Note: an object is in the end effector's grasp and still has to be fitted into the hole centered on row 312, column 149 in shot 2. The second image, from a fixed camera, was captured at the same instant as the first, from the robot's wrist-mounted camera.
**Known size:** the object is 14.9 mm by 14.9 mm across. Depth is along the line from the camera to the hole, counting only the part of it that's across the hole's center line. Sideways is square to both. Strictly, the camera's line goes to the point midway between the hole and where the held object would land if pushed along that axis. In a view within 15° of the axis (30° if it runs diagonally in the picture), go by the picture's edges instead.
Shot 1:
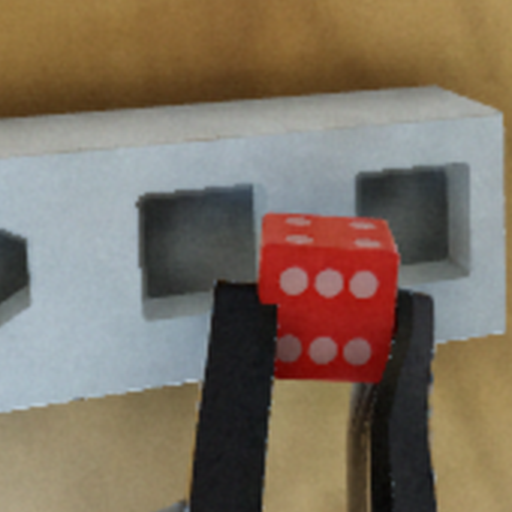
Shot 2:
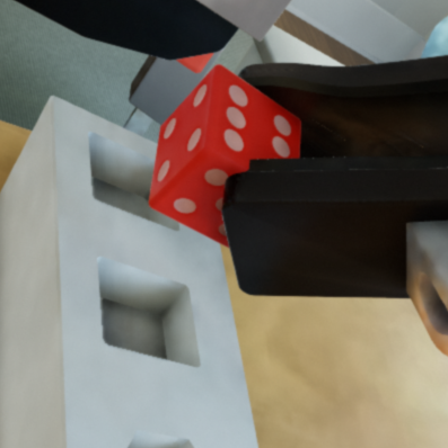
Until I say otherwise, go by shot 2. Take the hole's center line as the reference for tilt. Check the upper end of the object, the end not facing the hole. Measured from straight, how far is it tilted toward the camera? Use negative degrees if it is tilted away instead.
11°

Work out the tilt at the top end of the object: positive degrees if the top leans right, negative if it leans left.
+7°

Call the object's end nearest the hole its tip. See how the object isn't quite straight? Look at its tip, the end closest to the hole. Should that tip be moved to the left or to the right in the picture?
Right

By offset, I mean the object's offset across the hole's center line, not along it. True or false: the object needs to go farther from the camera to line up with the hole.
False

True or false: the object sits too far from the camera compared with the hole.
True

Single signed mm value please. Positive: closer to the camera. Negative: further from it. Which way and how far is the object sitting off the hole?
-9

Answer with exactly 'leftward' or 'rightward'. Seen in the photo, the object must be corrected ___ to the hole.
rightward

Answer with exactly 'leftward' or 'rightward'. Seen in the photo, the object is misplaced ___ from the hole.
leftward

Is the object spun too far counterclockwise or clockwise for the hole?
Clockwise
